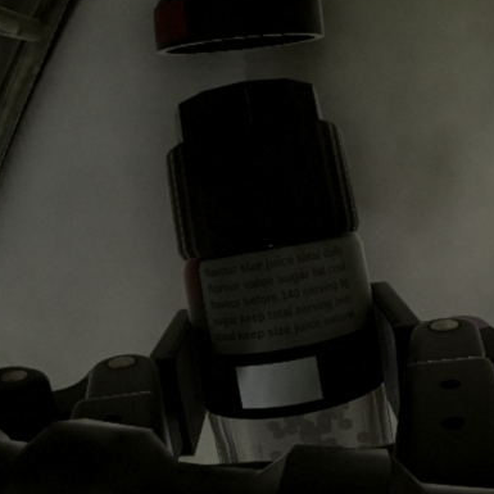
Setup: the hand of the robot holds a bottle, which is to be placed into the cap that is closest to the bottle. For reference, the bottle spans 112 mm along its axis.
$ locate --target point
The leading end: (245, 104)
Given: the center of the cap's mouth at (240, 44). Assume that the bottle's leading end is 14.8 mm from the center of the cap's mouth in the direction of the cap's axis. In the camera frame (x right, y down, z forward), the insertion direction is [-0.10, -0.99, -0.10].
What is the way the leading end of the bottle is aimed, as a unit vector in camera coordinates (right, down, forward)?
[-0.17, -0.96, 0.22]

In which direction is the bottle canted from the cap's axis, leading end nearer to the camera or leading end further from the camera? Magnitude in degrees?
18.8° further

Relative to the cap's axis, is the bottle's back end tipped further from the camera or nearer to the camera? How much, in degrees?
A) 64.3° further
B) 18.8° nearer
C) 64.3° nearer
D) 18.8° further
B

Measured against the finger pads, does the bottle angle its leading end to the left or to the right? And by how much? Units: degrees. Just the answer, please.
2.8° left

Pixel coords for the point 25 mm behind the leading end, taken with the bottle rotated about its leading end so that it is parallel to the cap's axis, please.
(256, 204)

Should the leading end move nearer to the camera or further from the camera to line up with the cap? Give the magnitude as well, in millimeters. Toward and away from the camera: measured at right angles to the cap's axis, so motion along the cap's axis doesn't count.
Hard to tell from this view: probably between 10.0 mm nearer and 8.0 mm further. A closer look or another angle would help.

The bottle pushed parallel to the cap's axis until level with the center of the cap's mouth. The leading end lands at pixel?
(239, 44)

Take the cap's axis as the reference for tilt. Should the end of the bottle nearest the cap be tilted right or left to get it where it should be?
right

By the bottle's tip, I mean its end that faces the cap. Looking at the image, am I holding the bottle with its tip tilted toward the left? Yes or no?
Yes
